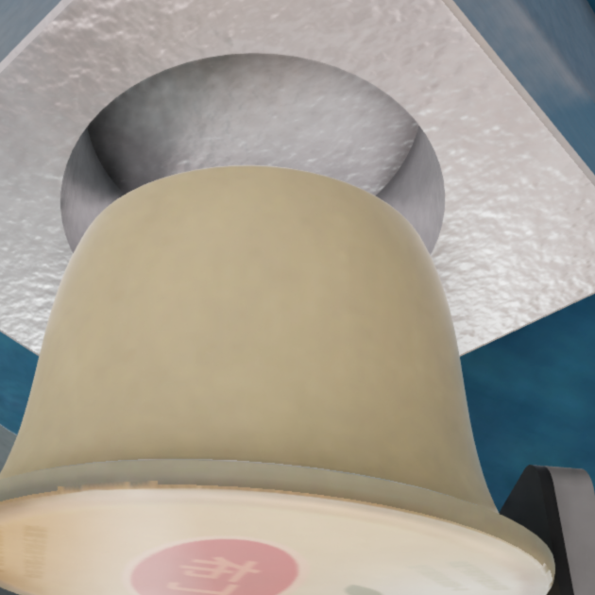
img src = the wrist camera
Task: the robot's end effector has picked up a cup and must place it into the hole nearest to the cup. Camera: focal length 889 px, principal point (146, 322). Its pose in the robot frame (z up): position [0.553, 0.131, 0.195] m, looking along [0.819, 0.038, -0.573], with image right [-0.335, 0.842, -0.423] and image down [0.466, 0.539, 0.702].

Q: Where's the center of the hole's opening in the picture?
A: (247, 222)

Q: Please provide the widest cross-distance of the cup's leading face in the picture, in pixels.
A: 341 px

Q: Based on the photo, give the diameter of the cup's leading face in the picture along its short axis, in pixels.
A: 186 px

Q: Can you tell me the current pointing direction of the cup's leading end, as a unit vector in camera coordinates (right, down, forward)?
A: [0.09, -0.87, 0.48]

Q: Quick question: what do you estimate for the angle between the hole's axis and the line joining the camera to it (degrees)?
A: 41°

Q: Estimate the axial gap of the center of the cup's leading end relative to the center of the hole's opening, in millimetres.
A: 10.1 mm

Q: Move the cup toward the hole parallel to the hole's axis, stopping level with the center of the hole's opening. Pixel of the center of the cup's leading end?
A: (250, 224)

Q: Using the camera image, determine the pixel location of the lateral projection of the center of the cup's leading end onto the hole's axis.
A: (246, 264)

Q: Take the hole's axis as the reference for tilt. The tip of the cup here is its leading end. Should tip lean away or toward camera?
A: away

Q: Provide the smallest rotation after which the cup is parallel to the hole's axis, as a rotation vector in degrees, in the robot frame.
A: [4, -12, 5]

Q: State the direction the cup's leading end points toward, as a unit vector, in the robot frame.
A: [-0.04, -0.37, -0.93]

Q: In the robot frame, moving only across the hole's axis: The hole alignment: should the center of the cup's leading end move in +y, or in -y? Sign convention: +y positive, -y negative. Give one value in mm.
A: -0.5

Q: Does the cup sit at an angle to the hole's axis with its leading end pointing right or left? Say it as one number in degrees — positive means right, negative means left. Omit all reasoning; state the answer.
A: 1

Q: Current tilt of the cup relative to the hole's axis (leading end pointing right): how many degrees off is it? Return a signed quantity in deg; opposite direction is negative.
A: 1

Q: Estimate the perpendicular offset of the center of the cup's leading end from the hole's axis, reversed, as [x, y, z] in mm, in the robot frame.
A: [0.0, -0.5, 0.2]

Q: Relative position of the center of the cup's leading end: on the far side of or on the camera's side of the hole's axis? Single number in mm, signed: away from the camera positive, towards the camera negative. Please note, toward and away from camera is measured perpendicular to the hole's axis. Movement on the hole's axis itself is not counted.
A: 0.3
